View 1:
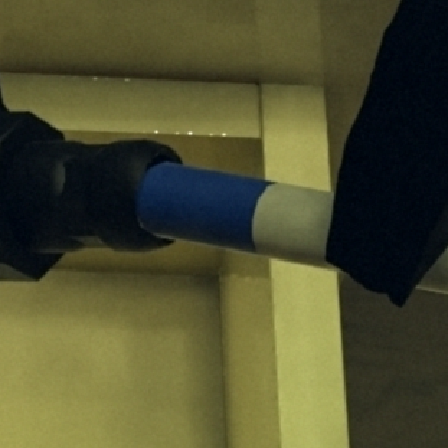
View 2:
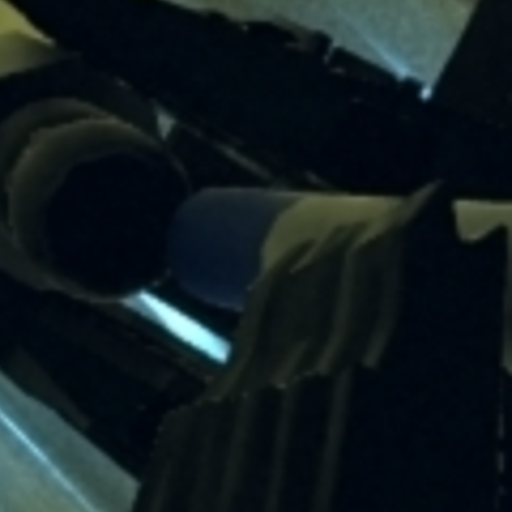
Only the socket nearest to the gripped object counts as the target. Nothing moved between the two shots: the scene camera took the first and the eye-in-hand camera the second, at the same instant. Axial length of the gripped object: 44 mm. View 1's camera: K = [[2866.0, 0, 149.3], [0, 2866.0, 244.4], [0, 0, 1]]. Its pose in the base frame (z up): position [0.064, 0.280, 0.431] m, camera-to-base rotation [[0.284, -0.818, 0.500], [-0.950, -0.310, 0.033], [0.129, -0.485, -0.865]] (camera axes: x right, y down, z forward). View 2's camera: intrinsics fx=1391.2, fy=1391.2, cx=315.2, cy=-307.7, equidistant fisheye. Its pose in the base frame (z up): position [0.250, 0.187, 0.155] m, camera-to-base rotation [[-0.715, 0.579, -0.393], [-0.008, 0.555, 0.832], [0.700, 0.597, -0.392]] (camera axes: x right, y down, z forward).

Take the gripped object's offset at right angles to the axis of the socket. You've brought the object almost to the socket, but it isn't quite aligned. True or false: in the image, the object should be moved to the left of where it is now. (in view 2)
True
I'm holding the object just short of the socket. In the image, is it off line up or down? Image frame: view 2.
down
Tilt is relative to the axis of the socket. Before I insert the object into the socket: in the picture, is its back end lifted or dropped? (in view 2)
Lifted
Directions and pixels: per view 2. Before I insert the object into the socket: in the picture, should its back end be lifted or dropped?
Dropped
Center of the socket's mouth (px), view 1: (165, 196)
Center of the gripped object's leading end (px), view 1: (152, 197)
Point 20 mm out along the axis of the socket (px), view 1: (311, 195)
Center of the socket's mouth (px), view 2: (115, 220)
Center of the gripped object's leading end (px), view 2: (214, 243)
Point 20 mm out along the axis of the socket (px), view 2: (197, 286)
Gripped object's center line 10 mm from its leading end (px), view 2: (274, 253)
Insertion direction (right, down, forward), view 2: [-0.39, 0.15, 0.91]
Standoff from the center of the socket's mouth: 2 mm
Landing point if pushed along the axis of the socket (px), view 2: (204, 237)
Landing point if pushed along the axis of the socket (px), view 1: (136, 197)
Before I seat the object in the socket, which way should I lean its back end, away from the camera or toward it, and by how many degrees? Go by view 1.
Away from the camera, by 4 degrees.
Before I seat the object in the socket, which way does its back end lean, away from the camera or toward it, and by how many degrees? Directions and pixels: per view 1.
Toward the camera, by 4 degrees.
